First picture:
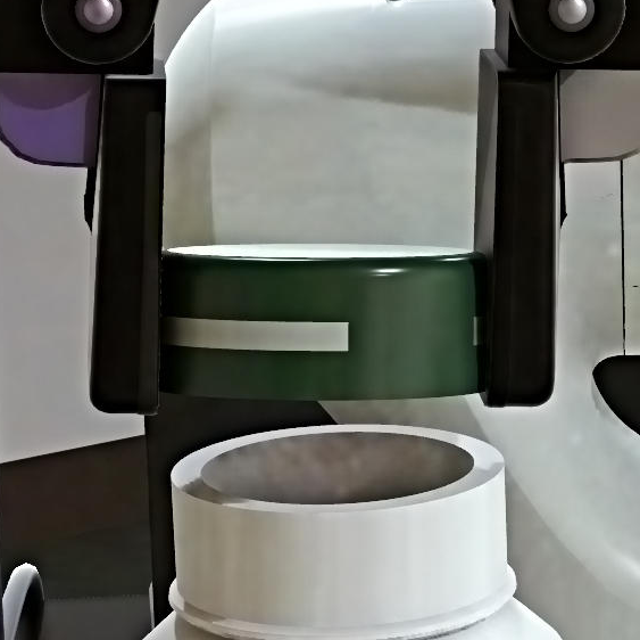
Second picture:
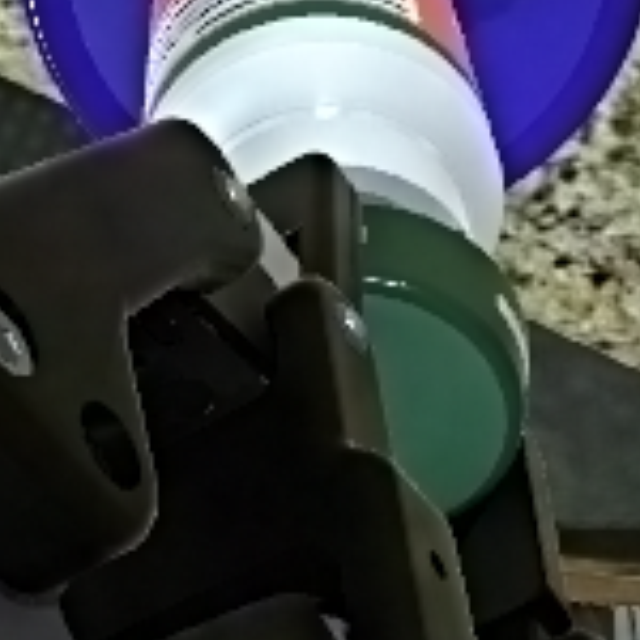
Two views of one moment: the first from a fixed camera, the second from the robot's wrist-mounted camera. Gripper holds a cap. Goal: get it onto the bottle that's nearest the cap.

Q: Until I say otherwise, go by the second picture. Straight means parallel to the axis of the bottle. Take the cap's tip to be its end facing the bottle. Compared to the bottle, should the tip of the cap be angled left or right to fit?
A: Left.
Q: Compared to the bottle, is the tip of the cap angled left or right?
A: Right.
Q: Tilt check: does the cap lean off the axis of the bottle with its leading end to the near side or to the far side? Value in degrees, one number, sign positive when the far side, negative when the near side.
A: -1
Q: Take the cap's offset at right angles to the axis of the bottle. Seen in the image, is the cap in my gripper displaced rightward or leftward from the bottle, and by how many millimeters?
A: Rightward, 4 mm
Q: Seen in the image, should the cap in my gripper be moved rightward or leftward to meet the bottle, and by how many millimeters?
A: Leftward, 4 mm
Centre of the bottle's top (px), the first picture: [337, 467]
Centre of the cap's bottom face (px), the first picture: [319, 387]
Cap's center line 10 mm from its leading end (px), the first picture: [319, 297]
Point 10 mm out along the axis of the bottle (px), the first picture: [333, 381]
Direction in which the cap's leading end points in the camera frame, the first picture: [0.00, 0.99, 0.13]
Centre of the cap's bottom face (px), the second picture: [368, 339]
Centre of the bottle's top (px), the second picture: [332, 297]
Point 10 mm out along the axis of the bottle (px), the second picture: [336, 341]
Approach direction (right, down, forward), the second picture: [-0.09, -0.51, 0.86]
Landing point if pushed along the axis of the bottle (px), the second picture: [362, 294]
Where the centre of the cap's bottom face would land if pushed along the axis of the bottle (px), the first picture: [323, 475]
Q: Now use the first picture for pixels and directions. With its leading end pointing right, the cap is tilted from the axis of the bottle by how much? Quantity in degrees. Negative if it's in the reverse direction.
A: -3
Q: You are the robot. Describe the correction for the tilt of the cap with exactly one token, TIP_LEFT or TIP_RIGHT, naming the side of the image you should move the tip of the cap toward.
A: TIP_RIGHT
